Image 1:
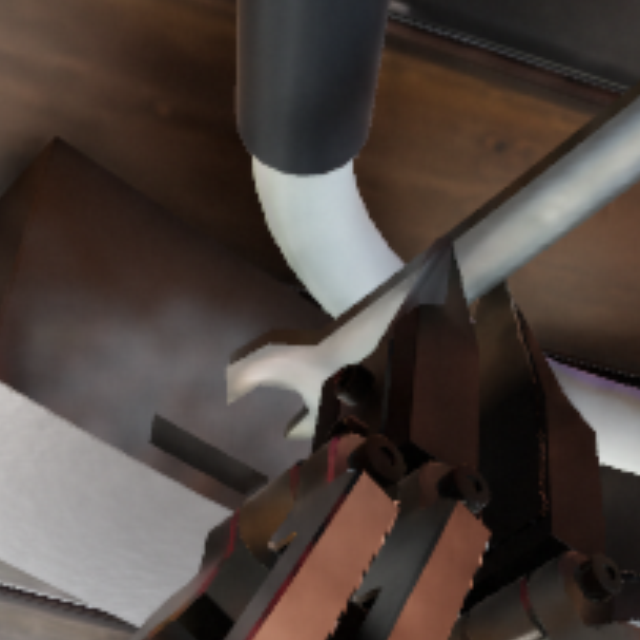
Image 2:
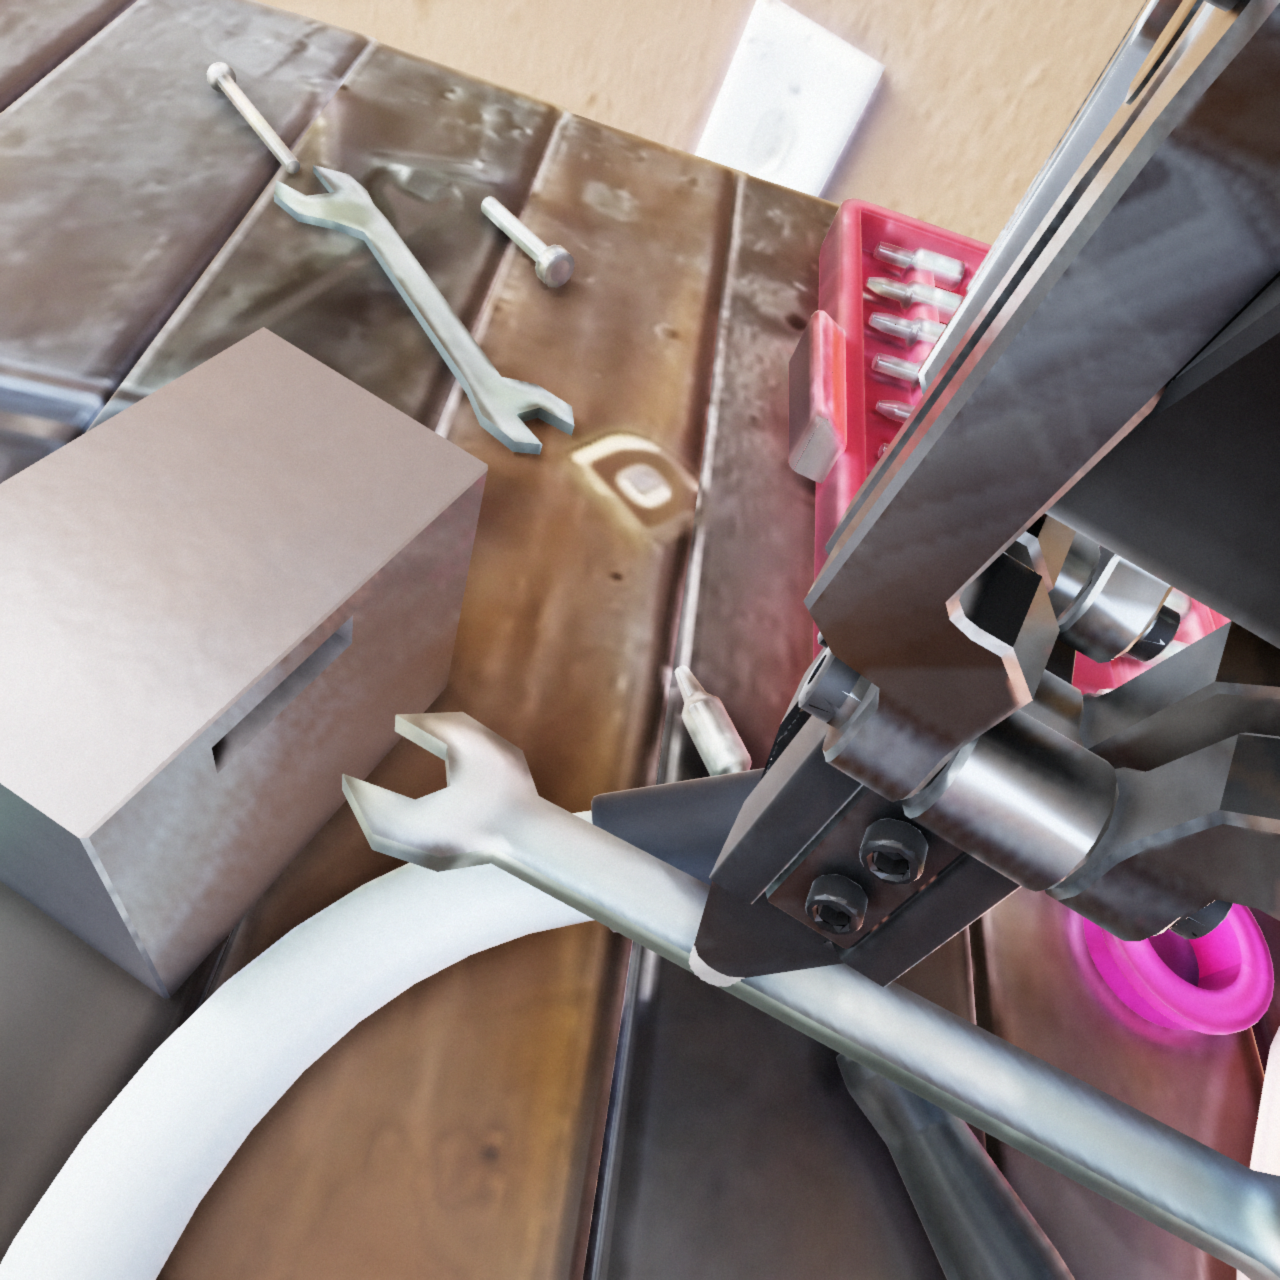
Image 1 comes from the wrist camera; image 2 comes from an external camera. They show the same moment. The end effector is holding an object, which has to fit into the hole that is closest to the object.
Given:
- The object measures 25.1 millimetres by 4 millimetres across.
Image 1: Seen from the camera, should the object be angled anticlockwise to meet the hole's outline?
Yes

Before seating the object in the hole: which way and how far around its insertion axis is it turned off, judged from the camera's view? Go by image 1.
clockwise 7°

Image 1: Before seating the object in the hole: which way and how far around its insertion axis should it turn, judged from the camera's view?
counterclockwise 7°

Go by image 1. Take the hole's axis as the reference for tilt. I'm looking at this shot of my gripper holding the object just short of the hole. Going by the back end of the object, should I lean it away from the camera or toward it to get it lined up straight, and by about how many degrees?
Away from the camera, 6°

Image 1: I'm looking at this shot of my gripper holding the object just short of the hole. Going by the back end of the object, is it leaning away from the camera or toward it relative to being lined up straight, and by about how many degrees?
Toward the camera, 6°

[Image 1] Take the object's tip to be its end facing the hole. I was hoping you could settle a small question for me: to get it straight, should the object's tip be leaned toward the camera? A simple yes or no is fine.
Yes

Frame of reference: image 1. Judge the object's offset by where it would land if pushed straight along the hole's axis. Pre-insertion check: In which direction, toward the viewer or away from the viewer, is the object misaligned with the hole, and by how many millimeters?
Away from the viewer, 1.9 mm

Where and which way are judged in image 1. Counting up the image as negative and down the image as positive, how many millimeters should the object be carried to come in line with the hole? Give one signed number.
+1.9 mm

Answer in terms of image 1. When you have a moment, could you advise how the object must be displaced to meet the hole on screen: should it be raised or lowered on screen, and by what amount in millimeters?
Lowered, 1.9 mm

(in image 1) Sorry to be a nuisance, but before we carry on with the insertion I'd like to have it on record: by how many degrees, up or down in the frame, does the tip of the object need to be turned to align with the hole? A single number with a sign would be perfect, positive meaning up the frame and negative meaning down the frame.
-2°

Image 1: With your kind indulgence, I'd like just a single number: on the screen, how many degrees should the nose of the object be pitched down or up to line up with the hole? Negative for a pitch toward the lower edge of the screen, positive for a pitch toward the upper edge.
-2°

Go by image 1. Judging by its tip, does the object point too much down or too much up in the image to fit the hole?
up
